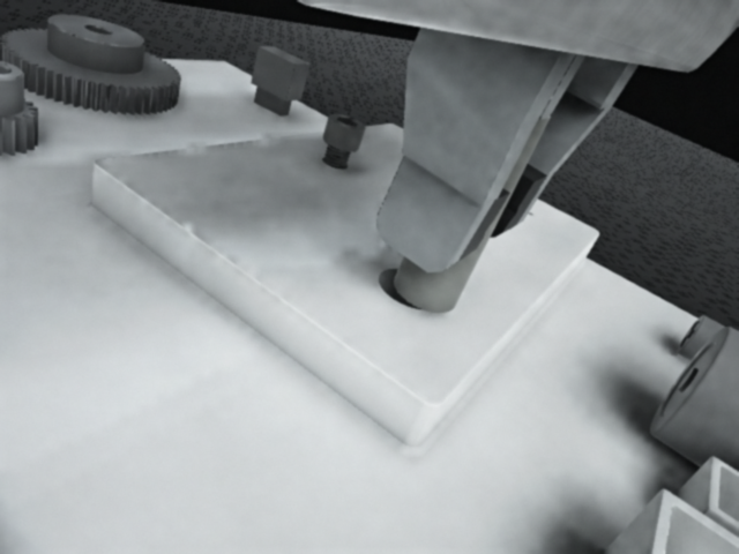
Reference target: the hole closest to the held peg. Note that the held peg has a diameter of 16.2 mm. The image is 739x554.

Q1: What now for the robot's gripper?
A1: Move the held peg 3 mm to the left and 1 mm away from the viewer. Then push it straight in.
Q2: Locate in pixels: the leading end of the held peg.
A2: (424, 293)
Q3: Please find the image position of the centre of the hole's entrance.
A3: (411, 288)
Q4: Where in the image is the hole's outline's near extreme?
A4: (403, 304)
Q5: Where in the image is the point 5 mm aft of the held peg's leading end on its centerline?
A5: (431, 276)
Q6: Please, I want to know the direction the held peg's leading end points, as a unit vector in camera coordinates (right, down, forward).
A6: [-0.32, 0.81, 0.50]
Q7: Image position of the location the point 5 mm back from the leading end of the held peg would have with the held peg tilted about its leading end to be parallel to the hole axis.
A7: (431, 276)
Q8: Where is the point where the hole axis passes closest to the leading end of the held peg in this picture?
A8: (412, 285)
